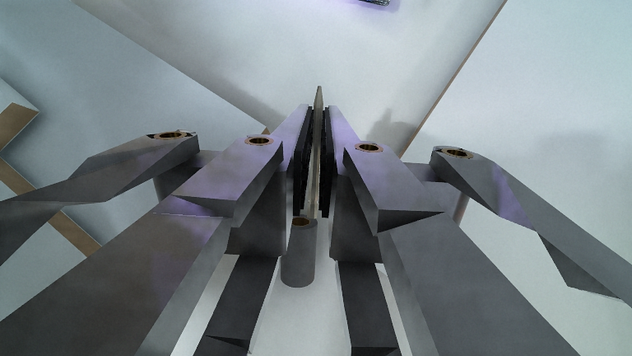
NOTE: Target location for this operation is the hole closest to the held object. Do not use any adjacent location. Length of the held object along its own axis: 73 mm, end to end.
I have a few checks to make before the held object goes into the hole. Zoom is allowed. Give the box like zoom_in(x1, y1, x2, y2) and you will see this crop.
zoom_in(260, 150, 360, 250)
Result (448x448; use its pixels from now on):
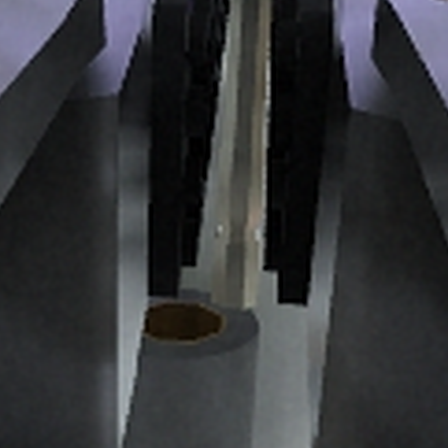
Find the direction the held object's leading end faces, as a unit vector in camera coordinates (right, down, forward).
[-0.06, 0.98, 0.18]
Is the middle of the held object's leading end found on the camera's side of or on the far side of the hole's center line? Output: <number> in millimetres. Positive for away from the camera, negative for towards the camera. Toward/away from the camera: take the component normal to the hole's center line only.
-2.8
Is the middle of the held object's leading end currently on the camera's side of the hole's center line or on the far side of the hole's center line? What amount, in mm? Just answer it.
2.8 mm to the camera's side
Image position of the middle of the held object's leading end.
(234, 300)
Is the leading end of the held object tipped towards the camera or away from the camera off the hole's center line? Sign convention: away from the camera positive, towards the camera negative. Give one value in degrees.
-4
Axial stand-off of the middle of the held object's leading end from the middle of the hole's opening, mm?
4.5 mm
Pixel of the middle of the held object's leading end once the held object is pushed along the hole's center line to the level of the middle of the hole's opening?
(232, 332)
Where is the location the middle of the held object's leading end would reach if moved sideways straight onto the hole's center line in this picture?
(179, 289)
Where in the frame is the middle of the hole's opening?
(178, 321)
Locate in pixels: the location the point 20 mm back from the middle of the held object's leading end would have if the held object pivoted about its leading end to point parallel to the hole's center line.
(241, 154)
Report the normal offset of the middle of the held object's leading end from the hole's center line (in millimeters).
7.7
